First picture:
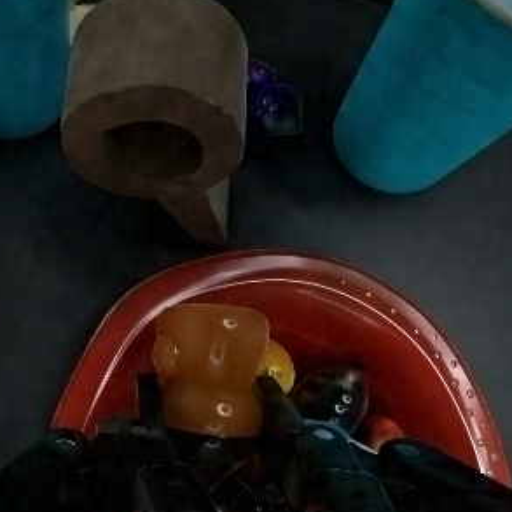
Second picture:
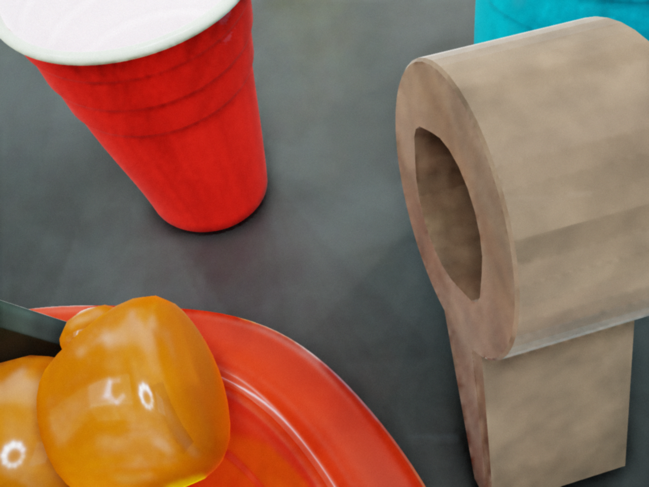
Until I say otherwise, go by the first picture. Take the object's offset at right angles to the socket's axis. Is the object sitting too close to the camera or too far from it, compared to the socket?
Too close
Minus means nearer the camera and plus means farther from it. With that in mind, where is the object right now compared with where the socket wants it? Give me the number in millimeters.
-1.2 mm
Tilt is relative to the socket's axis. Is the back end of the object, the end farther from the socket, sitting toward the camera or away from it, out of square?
Away from it
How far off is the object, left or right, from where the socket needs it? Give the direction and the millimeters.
24.5 mm right
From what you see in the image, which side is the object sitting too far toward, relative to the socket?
The right
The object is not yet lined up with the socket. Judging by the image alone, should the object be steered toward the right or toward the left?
Toward the left
